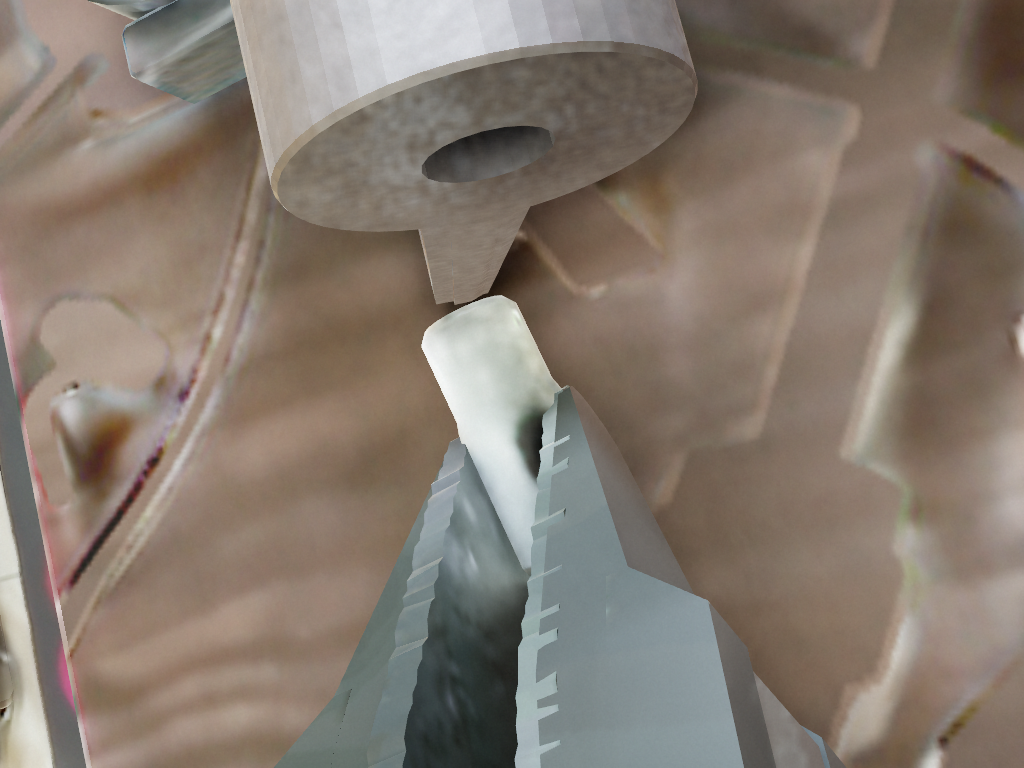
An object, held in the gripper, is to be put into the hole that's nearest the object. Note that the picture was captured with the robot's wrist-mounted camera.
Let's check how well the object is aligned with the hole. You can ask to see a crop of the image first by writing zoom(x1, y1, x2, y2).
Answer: zoom(140, 0, 670, 530)
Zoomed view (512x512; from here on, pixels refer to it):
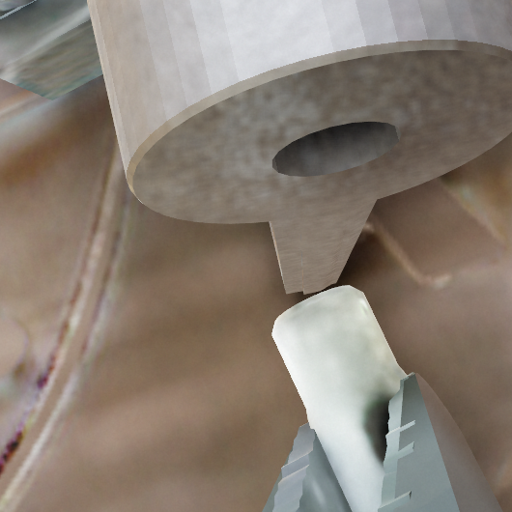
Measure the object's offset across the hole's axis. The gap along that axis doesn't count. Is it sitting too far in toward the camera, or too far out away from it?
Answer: Too far out away from it
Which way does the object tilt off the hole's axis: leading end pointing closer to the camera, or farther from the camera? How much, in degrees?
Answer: Closer, 1 degree
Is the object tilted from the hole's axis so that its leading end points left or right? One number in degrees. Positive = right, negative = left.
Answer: -11
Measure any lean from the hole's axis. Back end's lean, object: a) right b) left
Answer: a
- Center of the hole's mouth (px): (336, 150)
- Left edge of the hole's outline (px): (271, 166)
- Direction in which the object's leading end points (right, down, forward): [-0.43, -0.90, 0.12]
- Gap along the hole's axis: 12 mm
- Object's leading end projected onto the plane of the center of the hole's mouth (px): (283, 181)
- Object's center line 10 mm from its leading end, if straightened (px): (340, 414)
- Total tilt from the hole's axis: 11 degrees
